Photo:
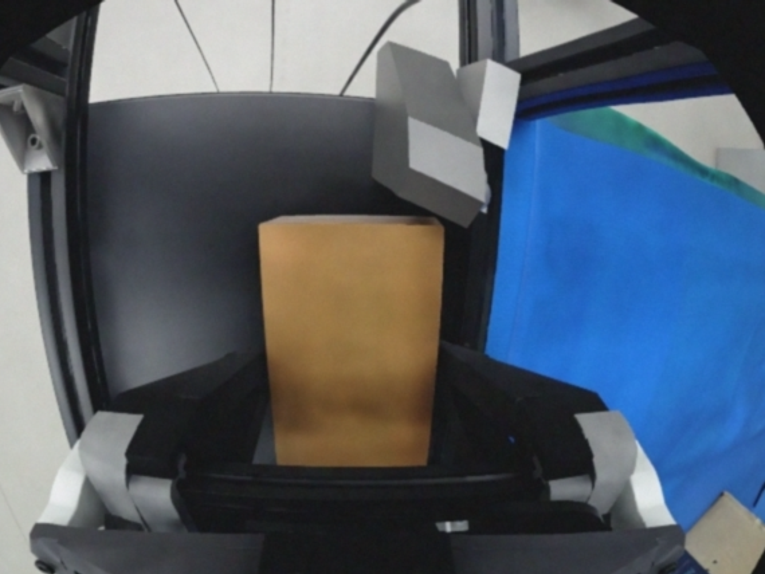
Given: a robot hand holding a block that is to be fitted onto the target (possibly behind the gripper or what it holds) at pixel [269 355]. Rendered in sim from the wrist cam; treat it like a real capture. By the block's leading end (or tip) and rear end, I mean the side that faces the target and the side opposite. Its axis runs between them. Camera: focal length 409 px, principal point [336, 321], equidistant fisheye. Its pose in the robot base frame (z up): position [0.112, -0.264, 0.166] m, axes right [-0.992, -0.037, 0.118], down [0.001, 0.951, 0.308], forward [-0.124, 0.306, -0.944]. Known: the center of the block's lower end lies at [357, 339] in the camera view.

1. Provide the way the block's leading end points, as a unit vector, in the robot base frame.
[-0.15, -0.01, -0.99]
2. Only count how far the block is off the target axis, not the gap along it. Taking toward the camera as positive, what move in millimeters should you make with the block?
-3 mm
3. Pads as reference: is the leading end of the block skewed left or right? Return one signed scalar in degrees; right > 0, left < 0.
-1
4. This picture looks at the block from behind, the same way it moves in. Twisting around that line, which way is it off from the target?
Counterclockwise.
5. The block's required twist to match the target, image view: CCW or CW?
CW
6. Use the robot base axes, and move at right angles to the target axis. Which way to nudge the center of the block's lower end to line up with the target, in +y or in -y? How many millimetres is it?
+y, 10 mm
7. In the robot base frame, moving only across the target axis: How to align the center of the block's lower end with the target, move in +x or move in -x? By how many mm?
+x, 37 mm
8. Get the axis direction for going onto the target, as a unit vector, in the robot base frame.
[0.00, 0.00, -1.00]
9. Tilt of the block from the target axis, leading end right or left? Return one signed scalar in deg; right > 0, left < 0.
9
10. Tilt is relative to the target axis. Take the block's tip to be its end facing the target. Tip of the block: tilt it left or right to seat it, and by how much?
Left by 9°
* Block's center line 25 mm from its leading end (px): [358, 363]
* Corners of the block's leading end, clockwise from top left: [279, 215], [435, 216], [419, 440], [291, 439]
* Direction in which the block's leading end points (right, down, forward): [0.03, -0.32, 0.95]
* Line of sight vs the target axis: 23 degrees
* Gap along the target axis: 8 mm
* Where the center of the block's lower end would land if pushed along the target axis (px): [354, 333]
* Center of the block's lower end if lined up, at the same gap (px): [268, 362]
